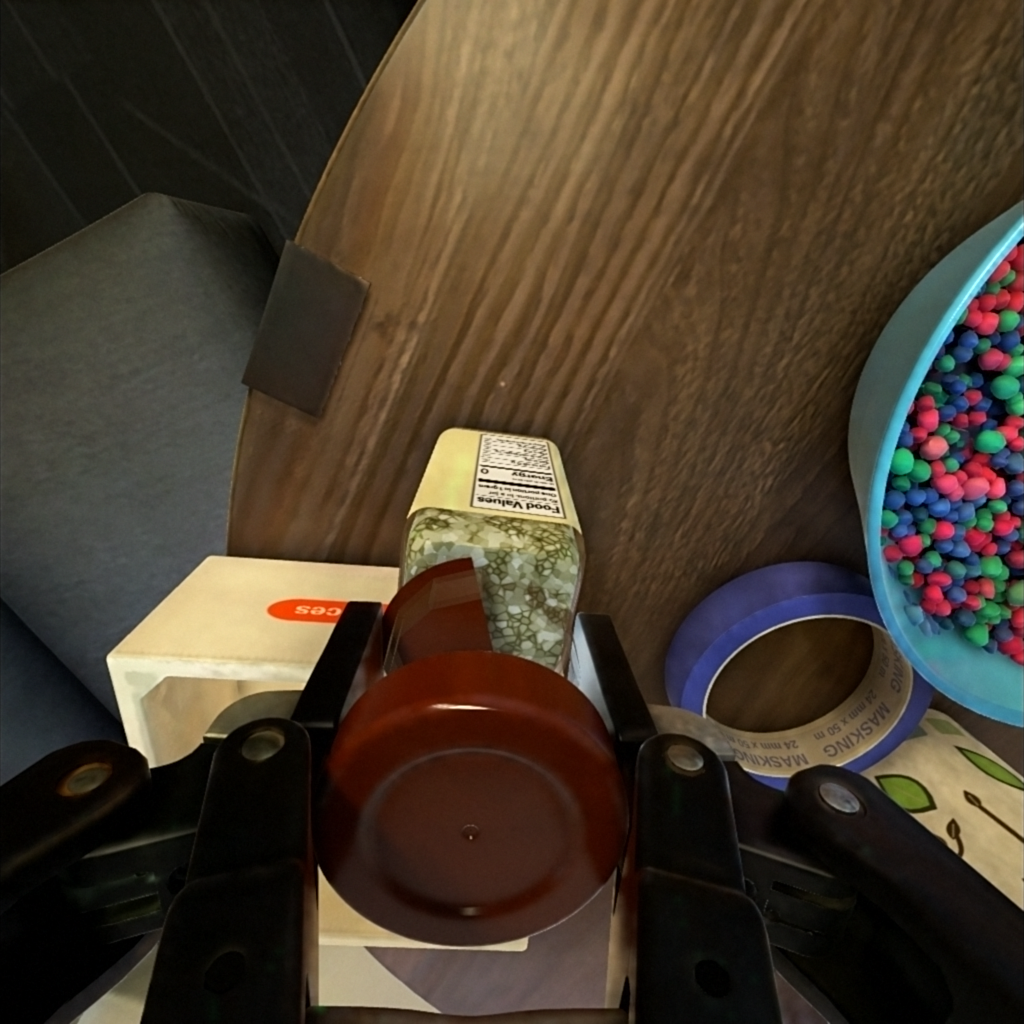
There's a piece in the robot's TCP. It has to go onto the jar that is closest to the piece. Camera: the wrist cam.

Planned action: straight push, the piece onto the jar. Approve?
Not yet. Tilt the piece's back end 6 deg farther from the camera, pivoting on its leading end. Then guide it straight on.
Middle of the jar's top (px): (481, 678)
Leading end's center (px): (473, 772)
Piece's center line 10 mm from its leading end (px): (471, 825)
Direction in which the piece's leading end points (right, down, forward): [-0.04, -0.31, 0.95]
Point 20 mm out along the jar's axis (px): (476, 761)
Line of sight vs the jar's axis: 40 deg
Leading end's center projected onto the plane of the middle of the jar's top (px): (478, 677)
